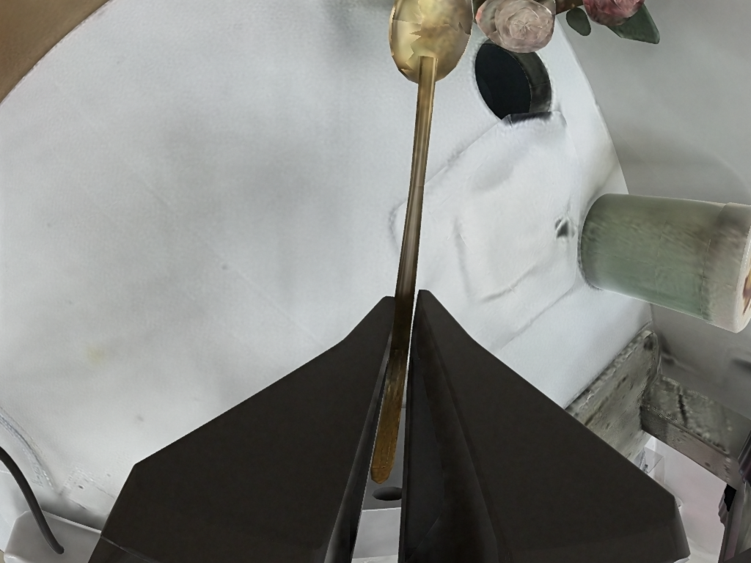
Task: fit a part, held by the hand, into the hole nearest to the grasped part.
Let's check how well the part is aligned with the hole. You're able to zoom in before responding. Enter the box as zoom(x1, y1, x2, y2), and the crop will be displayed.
zoom(310, 400, 430, 520)
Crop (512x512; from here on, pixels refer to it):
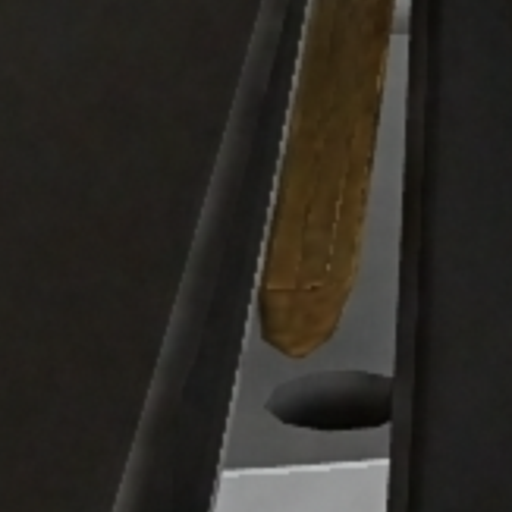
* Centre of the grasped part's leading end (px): [296, 351]
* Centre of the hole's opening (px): [341, 400]
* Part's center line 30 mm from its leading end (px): [334, 96]
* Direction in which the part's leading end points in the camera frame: [-0.08, 0.93, 0.35]

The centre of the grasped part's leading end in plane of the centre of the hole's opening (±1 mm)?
No
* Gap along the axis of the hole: 0.0052 m
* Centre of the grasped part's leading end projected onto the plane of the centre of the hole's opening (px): [289, 393]

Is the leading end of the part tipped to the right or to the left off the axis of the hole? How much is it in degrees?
0°

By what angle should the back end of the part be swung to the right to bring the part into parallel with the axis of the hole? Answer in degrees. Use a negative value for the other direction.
0

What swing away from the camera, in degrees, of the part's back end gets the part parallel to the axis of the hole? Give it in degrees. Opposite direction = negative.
9

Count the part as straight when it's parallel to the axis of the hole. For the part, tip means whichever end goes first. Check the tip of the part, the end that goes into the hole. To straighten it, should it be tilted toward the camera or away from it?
Toward the camera
